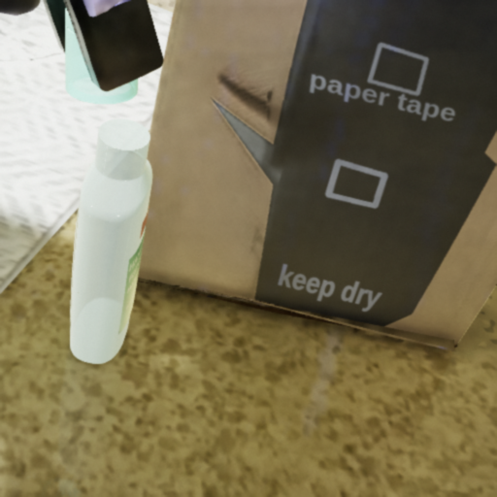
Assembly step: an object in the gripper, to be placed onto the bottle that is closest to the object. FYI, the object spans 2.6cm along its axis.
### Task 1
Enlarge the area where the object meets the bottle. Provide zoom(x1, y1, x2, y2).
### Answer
zoom(10, 50, 200, 240)
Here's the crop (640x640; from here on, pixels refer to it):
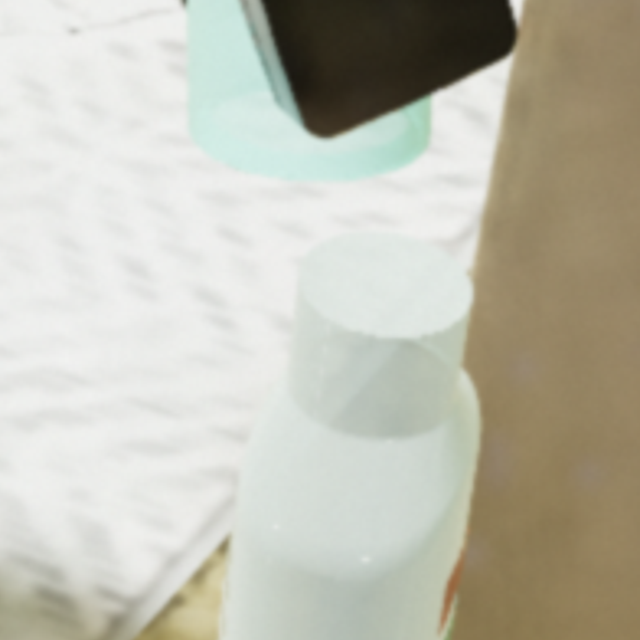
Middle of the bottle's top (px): [385, 283]
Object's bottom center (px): [310, 134]
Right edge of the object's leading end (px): [431, 142]
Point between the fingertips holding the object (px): [347, 28]
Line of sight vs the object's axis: 67°
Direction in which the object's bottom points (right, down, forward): [-0.11, 0.84, 0.54]

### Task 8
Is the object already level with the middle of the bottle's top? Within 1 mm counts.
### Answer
No
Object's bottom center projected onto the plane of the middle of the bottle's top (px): [292, 311]

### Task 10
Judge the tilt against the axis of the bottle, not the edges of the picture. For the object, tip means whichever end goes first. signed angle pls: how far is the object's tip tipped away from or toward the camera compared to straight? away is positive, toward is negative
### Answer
-11°

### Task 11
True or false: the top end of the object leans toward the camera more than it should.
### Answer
False

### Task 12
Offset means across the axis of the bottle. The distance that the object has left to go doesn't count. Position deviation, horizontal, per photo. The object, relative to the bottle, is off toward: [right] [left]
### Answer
Left

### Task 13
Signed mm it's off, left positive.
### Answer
8.7 mm

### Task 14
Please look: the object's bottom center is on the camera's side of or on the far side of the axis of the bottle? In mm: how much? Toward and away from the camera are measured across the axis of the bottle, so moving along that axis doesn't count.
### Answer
6.5 mm to the camera's side

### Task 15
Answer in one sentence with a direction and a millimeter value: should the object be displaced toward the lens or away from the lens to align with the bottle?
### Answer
It should be displaced 6.5 mm away from the lens.

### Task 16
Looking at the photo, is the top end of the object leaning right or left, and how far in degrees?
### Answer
Left, 4°

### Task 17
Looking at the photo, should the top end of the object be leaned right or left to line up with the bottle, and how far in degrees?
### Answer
Right, 4°
